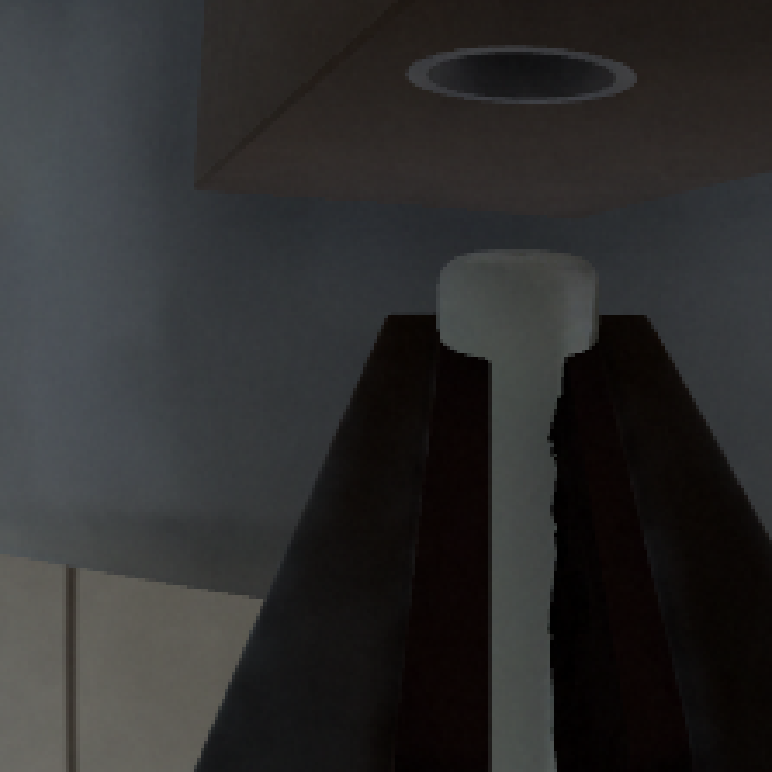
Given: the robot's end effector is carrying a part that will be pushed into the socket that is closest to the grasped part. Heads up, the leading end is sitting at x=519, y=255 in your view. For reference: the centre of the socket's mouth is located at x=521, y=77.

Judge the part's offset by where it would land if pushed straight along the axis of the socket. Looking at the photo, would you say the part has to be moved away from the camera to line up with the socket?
No
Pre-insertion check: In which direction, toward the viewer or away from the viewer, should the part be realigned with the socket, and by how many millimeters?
Toward the viewer, 2.0 mm
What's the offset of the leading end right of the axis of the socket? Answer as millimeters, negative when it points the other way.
0.1
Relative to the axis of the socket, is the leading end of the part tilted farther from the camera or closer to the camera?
closer
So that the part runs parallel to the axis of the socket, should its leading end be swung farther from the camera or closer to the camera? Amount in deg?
farther, 12 degrees
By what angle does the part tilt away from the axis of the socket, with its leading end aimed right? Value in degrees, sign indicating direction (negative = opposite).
-1
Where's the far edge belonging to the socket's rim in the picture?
x=521, y=99
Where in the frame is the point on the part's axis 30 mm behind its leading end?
x=515, y=710
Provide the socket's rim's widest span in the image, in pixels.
189 px
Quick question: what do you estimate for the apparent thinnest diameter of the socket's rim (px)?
47 px
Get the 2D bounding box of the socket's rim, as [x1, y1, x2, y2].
[427, 52, 615, 99]
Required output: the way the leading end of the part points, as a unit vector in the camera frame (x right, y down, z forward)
[0.00, -0.97, -0.23]
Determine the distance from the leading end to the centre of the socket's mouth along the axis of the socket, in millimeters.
10.5 mm
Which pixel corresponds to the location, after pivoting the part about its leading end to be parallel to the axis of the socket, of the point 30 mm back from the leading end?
x=507, y=746
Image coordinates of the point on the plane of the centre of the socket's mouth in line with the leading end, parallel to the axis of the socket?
x=522, y=85
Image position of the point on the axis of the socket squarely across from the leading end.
x=517, y=251
